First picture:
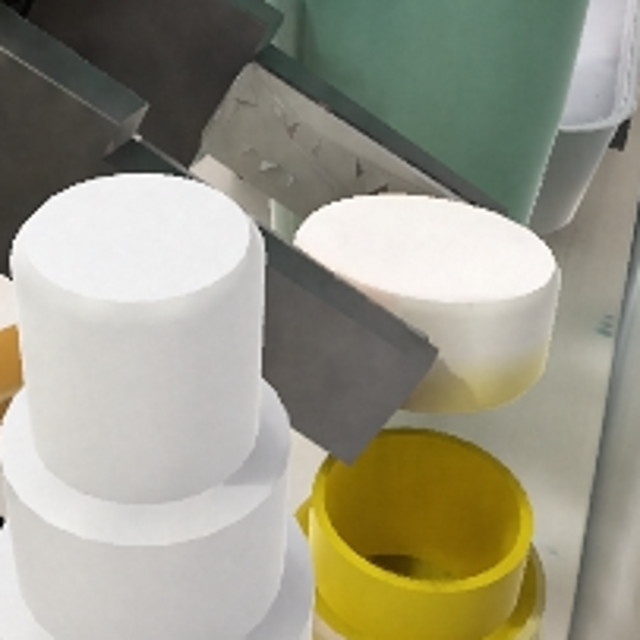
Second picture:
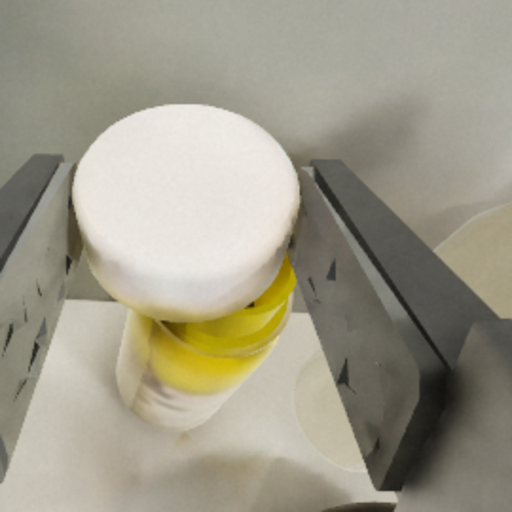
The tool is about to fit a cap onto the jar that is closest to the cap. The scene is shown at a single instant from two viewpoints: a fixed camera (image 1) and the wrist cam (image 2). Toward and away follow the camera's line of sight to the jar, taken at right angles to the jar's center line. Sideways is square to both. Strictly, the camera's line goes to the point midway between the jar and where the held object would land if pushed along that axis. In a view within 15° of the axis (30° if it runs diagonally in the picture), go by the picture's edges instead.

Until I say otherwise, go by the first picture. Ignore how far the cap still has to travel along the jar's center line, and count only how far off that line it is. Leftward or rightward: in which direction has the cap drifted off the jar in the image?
Leftward
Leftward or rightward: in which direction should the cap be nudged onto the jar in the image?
Rightward
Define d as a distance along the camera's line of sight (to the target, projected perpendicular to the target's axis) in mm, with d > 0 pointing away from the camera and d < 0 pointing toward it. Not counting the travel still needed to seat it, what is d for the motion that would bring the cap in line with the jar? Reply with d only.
-13.0
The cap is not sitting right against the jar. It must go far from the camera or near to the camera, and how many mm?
Near to the camera, by 13.0 mm.
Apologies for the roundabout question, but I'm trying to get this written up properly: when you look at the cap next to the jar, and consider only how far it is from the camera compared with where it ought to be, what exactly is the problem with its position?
It's too far from the camera
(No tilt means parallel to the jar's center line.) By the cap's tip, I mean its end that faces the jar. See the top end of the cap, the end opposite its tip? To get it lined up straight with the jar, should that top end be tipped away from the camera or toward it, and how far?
Toward the camera, 10 degrees.
